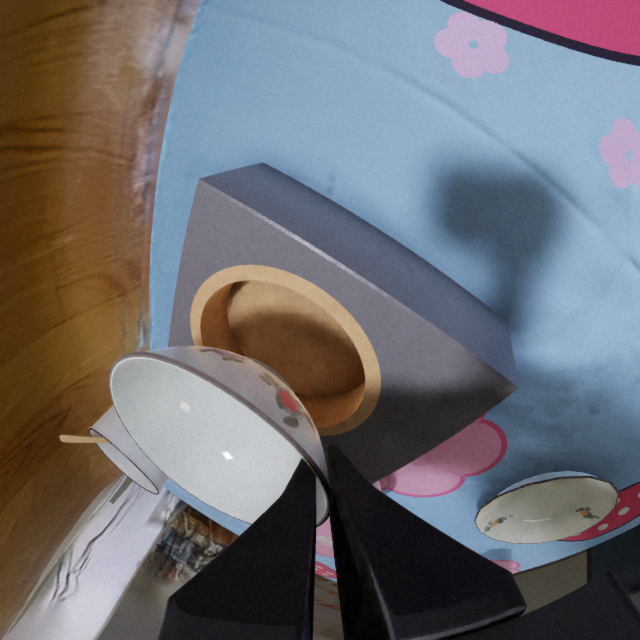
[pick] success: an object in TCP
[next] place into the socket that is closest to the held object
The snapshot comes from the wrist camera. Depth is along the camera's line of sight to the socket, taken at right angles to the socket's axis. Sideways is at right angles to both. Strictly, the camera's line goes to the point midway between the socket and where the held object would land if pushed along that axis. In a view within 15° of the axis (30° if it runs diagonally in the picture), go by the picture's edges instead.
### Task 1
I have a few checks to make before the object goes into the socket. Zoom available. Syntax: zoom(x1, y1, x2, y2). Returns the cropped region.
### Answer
zoom(100, 200, 390, 490)
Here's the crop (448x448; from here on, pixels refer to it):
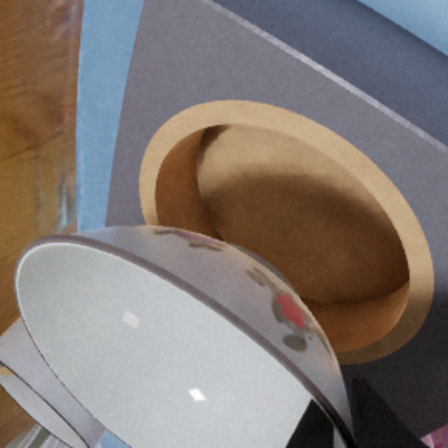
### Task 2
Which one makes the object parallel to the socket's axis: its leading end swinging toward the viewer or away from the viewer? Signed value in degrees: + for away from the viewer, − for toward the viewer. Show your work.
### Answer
Leading end at x=237, y=301
30 mm back along its center line: x=178, y=383
If it were straight, that would be at x=176, y=385
The difference has a component of 2.7 px toward the viewer
At about 1.52 px/mm, that's 2.7 / 1.52 = 1.8 mm
Its tail end leans asin(1.8 / 30) = 3° that way, so its leading end points away from the viewer
=> -3
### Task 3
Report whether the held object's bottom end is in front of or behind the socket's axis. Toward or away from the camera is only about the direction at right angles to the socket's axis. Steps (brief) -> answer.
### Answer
Leading end at x=237, y=301, socket at x=269, y=255
Gap along the axis ≈ 13.7 mm
Pushed straight in, it lands at x=261, y=269
Its miss has a component of 16.0 px away from the viewer
Scale that way ≈ 2.23 px/mm
Offset = 16.0 / 2.23 = 7.2 mm
=> behind
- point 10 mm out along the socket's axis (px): x=252, y=278
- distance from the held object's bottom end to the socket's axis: 7.2 mm
